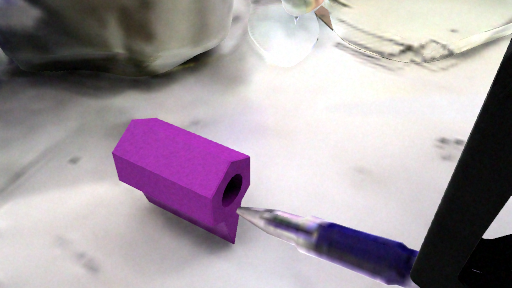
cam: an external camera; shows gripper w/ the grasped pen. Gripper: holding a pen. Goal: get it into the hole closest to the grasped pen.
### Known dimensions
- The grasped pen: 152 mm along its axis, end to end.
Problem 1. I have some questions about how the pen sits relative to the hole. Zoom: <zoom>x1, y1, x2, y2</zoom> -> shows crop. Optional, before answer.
<zoom>170, 128, 330, 288</zoom>
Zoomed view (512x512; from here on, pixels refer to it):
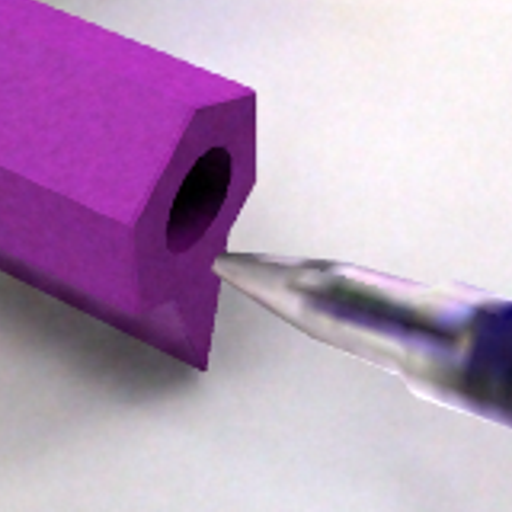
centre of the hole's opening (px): (199,201)
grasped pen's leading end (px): (219,263)
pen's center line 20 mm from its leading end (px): (382,318)
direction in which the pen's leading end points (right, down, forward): [-0.84, -0.21, 0.50]
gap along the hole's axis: 6 mm
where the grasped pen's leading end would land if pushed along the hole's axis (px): (174,242)
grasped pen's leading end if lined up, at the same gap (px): (244,221)
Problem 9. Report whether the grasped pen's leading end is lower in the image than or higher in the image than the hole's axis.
lower
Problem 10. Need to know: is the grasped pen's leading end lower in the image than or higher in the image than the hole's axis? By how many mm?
5 mm lower
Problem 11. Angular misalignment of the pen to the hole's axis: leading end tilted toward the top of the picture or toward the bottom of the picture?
down
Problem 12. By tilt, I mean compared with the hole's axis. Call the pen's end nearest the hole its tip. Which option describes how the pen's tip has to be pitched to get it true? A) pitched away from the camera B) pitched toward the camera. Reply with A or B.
B
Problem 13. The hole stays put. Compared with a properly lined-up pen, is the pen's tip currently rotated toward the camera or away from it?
The tip is rotated 8° away from the camera.
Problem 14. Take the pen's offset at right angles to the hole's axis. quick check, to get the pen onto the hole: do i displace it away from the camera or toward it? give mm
away from the camera, 2 mm
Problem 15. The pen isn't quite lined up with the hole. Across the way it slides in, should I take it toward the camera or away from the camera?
away
